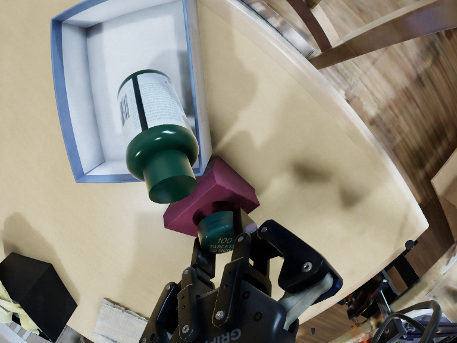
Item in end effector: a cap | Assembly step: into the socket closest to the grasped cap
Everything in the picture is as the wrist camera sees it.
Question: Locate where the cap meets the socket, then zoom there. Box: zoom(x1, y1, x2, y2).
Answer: zoom(160, 180, 260, 280)
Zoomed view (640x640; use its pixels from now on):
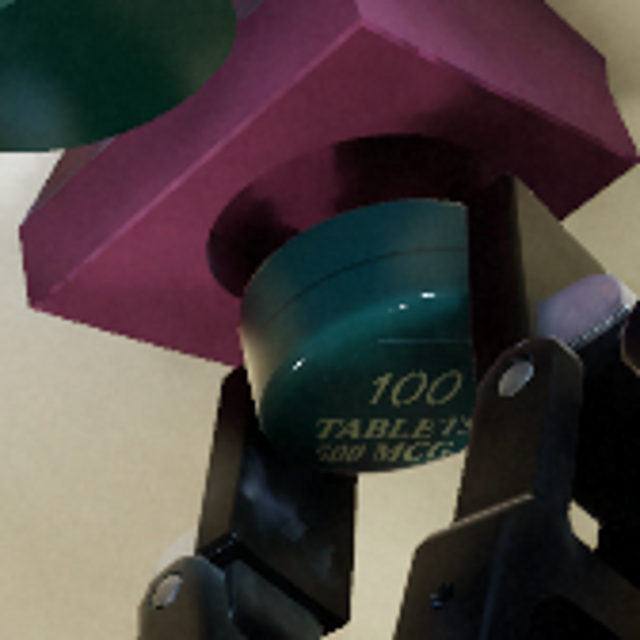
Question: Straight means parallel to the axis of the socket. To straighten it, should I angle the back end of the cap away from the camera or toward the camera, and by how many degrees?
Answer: Away from the camera, 5.0 degrees
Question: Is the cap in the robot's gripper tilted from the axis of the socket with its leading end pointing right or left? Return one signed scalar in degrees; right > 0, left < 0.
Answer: -0.8
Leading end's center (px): [378, 293]
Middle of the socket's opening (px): [354, 230]
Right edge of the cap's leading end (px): [516, 249]
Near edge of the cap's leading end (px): [352, 206]
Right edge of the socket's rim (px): [497, 187]
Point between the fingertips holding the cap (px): [410, 322]
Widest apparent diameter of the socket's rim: 299 px
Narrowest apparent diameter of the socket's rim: 164 px
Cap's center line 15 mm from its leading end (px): [407, 381]
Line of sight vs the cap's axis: 54.3°
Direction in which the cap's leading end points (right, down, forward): [-0.28, -0.62, 0.74]
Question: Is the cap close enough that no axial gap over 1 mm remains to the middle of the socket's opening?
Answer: No
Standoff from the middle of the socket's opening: 0.011 m
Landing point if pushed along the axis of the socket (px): [358, 227]
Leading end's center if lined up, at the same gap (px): [374, 295]
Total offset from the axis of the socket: 0.001 m
